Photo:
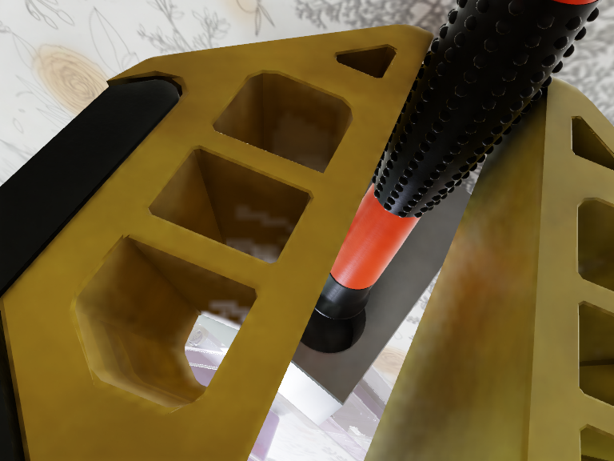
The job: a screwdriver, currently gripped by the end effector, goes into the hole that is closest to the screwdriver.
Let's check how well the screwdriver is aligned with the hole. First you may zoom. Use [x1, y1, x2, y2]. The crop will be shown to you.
[250, 140, 490, 380]
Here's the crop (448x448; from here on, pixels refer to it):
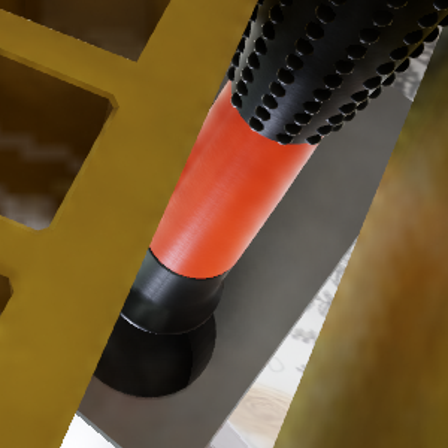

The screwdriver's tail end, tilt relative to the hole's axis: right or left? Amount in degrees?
1 degree left

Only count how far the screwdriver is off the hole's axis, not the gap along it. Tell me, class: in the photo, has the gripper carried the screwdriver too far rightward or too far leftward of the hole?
It has carried it too far rightward.

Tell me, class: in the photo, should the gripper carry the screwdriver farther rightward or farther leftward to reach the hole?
It should carry it farther leftward.

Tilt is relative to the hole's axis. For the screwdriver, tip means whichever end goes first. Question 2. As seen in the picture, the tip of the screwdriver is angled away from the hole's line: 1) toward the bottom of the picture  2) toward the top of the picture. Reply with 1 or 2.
2

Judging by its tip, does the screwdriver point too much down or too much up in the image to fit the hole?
up

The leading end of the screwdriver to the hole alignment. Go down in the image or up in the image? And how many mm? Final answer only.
5.6 mm down

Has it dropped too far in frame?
No
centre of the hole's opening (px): (143, 323)
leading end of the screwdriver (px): (161, 279)
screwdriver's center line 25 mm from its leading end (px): (213, 201)
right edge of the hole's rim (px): (216, 328)
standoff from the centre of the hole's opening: 1.4 mm
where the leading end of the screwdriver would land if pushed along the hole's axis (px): (158, 283)
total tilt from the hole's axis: 3 degrees
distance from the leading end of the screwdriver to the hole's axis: 6.0 mm
